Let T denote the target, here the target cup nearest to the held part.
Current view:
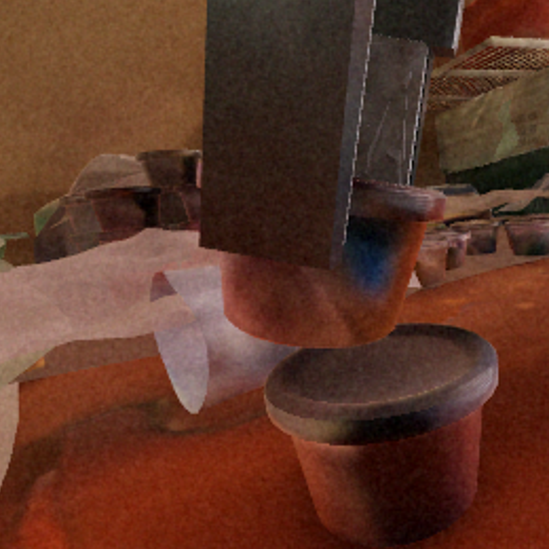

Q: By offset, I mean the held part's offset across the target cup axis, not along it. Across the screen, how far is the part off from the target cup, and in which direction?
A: 11.2 mm to the left

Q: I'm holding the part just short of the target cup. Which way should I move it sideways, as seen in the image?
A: Right.

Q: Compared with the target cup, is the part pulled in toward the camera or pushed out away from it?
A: Pushed out

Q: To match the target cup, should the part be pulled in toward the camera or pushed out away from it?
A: Pulled in

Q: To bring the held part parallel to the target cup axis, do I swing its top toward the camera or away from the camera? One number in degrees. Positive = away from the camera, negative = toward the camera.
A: 4

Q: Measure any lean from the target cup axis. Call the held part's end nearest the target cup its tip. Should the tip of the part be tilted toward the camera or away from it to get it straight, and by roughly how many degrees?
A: Toward the camera, 4°

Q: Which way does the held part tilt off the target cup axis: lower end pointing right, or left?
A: left

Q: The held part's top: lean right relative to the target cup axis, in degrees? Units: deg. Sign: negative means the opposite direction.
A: 14

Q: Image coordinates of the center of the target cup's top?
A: (381, 356)

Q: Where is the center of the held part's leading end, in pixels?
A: (313, 317)

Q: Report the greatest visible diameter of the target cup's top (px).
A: 235 px

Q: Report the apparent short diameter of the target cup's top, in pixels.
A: 87 px

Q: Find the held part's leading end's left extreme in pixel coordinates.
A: (224, 310)

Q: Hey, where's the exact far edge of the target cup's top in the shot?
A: (371, 324)

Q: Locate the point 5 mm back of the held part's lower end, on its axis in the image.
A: (316, 290)

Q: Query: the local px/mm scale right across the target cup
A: 5.5

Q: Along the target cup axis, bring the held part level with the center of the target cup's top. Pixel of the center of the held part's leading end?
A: (319, 360)

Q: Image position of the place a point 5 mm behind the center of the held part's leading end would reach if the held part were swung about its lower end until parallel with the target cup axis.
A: (310, 290)
